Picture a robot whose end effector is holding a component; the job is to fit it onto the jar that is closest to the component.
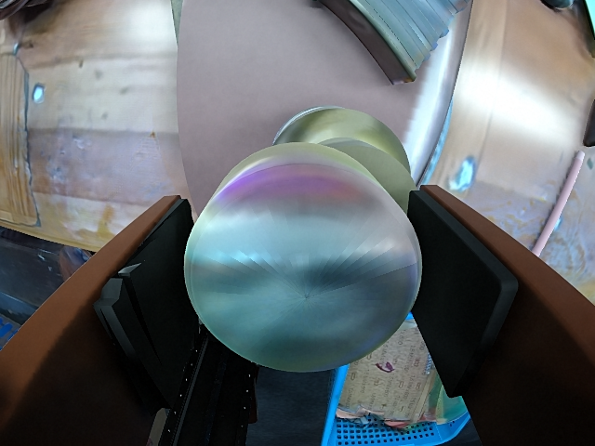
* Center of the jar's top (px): x=355, y=212
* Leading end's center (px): x=301, y=241
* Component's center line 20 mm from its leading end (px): x=303, y=289
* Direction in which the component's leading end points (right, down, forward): [-0.02, -0.40, 0.92]
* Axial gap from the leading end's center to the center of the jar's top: 10.2 mm
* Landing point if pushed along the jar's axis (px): x=300, y=225
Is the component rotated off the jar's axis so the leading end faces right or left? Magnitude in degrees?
Left, 1 degree
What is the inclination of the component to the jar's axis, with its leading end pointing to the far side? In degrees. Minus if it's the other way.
-1
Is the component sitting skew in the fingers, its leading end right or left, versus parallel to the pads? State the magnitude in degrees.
0 degrees
